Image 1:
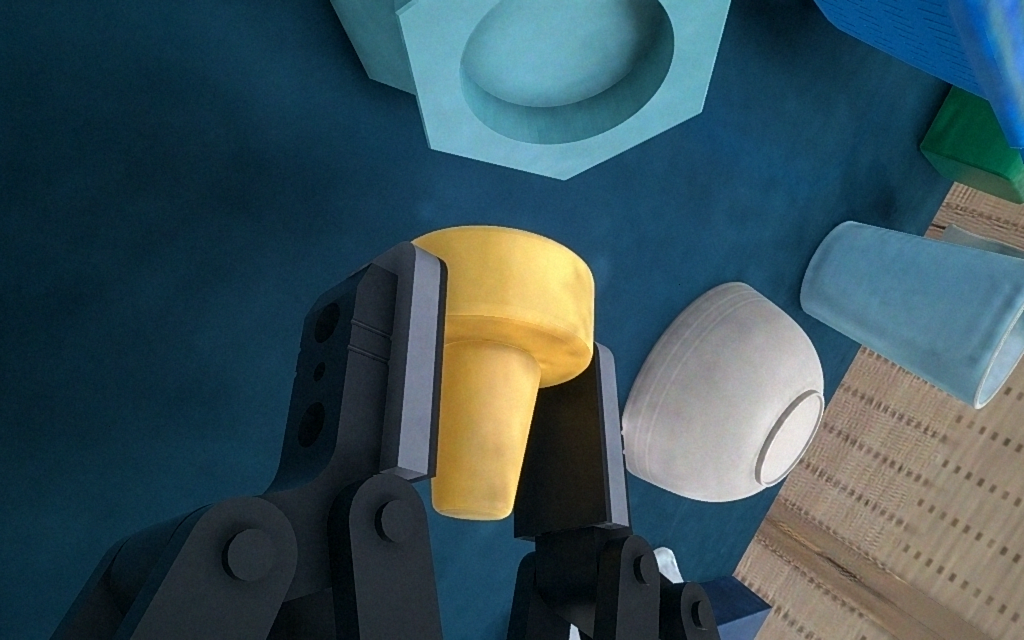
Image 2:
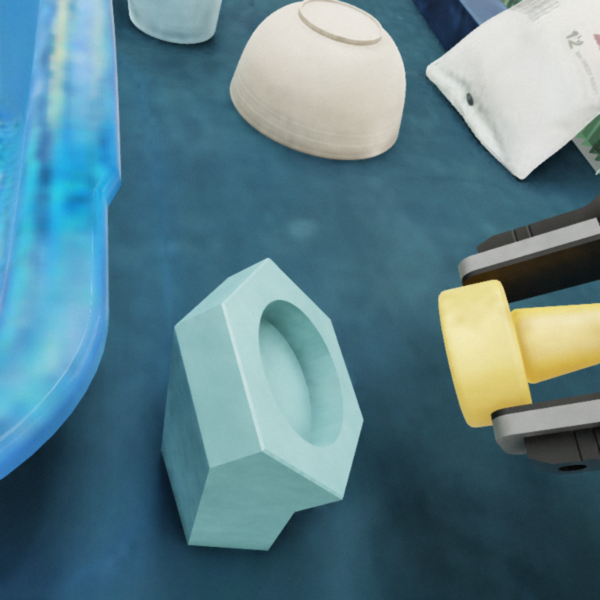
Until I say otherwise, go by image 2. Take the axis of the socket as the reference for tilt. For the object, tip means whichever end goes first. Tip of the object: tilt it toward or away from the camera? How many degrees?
Away, 6°
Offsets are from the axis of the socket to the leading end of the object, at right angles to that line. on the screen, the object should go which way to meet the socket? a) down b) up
b
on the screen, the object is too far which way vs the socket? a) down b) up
a
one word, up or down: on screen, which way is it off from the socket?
down
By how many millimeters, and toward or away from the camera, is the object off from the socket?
23.1 mm away from the camera.
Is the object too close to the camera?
No.
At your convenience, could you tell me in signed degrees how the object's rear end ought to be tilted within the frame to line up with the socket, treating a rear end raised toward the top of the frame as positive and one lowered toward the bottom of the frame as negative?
+9°
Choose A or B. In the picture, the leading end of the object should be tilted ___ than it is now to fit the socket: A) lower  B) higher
A
